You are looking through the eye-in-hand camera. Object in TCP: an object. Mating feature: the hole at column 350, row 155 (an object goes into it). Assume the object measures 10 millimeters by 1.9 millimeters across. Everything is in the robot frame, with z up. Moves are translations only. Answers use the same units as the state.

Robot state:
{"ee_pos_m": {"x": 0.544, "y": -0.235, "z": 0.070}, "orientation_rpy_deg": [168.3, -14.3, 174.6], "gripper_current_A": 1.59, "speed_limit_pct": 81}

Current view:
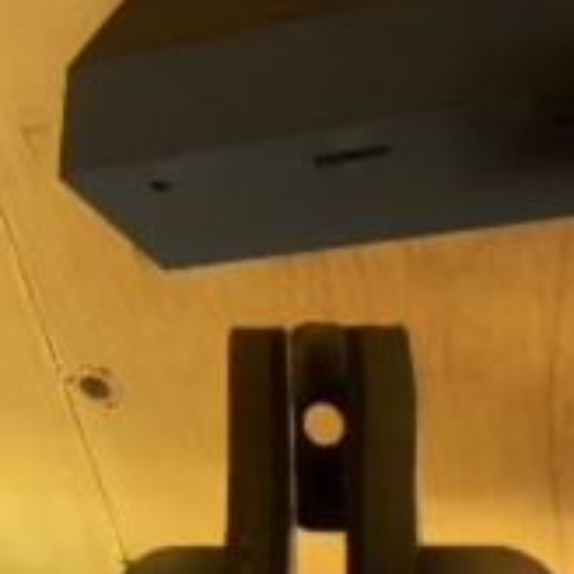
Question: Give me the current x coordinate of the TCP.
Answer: 0.544
